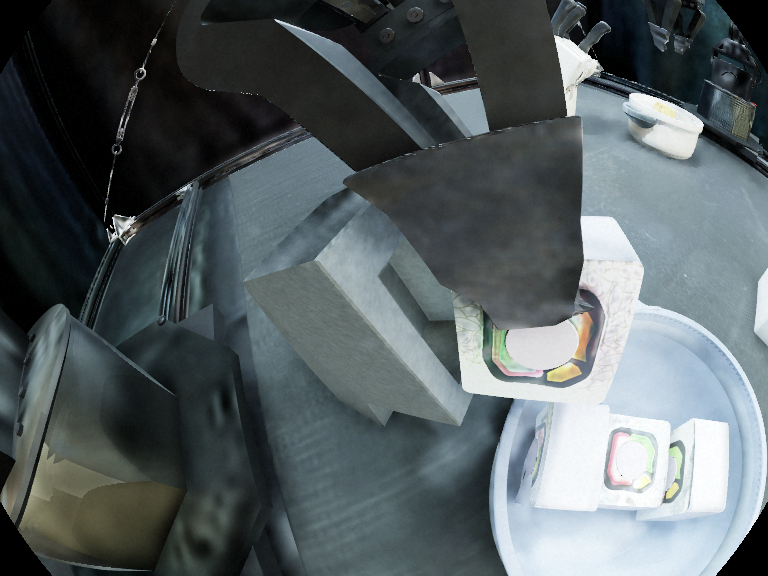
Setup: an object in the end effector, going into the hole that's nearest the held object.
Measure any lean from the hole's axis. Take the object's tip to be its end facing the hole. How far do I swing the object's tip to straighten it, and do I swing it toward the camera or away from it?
17°, away from the camera

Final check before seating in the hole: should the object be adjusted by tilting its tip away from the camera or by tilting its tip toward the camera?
It should be adjusted by tilting its tip 17° away from the camera.

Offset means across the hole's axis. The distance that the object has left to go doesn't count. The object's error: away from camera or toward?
Away from the camera.

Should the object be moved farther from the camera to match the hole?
No

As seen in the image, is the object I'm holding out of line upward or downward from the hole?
downward

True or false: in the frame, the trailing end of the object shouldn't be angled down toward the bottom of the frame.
True

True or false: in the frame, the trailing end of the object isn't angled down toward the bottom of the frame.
False
